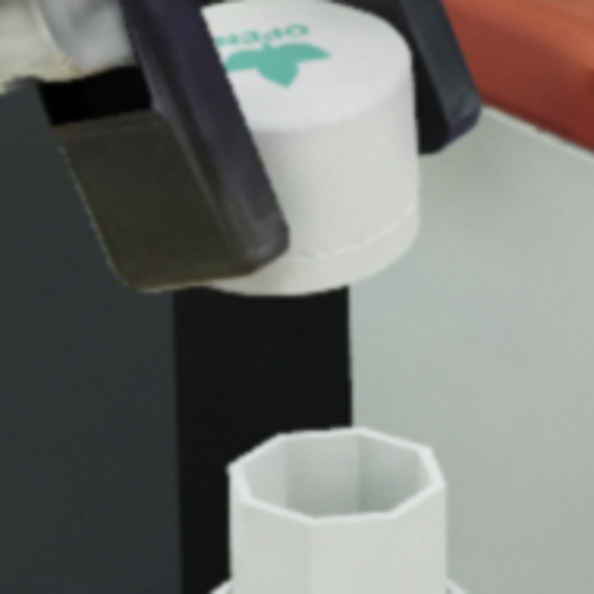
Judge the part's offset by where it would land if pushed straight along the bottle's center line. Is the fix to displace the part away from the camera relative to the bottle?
Yes

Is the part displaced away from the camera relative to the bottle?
No

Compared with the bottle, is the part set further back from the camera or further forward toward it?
Further forward

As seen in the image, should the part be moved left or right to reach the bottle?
Right

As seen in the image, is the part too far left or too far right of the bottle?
Too far left

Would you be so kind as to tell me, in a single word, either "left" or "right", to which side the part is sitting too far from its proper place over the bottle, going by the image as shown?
left

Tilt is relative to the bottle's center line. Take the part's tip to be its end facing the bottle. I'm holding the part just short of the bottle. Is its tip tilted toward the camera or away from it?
Away from the camera.

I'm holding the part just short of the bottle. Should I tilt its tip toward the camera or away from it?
Toward the camera.

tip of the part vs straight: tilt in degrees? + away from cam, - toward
+7.0°
